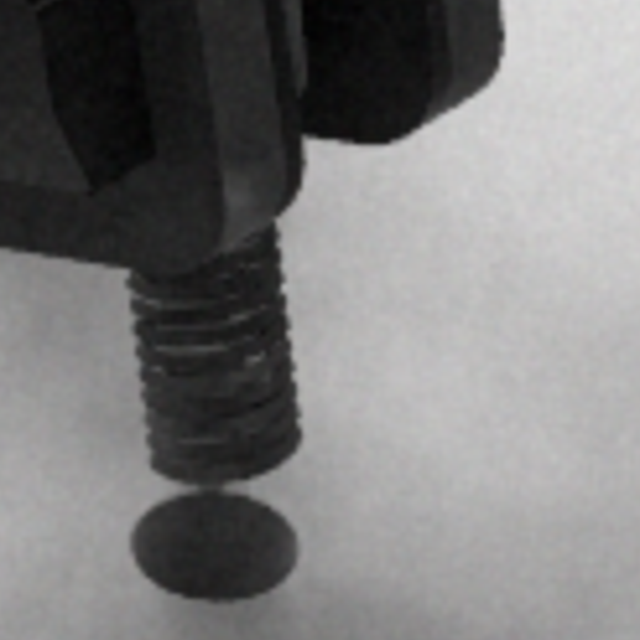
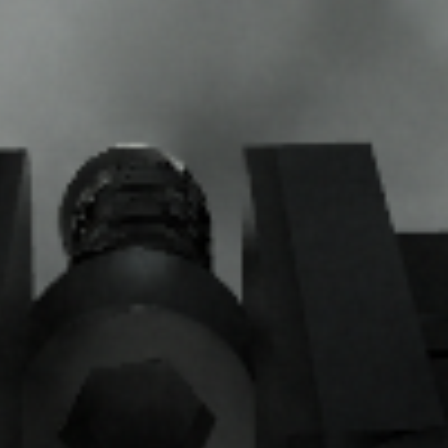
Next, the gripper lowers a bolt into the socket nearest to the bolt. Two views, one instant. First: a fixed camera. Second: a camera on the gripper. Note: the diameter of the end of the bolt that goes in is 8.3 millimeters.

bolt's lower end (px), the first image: (226, 453)
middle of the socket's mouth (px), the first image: (215, 544)
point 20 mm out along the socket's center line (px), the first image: (231, 248)
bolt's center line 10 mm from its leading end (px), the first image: (206, 280)
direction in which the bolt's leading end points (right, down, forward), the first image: [0.11, 0.96, 0.27]
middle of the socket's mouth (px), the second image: (132, 219)
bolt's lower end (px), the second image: (142, 223)
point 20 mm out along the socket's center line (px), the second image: (168, 251)
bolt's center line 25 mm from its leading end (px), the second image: (137, 400)
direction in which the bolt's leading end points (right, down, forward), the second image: [0.01, -0.13, 0.99]
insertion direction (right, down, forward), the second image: [-0.11, 0.14, 0.98]
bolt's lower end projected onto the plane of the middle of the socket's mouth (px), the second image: (131, 213)
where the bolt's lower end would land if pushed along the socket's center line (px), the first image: (221, 546)
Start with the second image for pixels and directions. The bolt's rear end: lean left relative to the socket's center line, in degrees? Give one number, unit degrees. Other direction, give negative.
+6
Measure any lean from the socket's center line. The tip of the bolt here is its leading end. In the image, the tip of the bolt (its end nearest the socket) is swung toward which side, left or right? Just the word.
right
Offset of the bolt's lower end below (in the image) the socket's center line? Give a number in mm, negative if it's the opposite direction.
-0.4
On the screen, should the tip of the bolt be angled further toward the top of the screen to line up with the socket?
No
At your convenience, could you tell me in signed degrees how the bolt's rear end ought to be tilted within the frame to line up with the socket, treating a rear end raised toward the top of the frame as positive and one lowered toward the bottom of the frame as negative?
+16°
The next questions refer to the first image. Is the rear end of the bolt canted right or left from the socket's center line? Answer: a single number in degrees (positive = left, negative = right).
+9
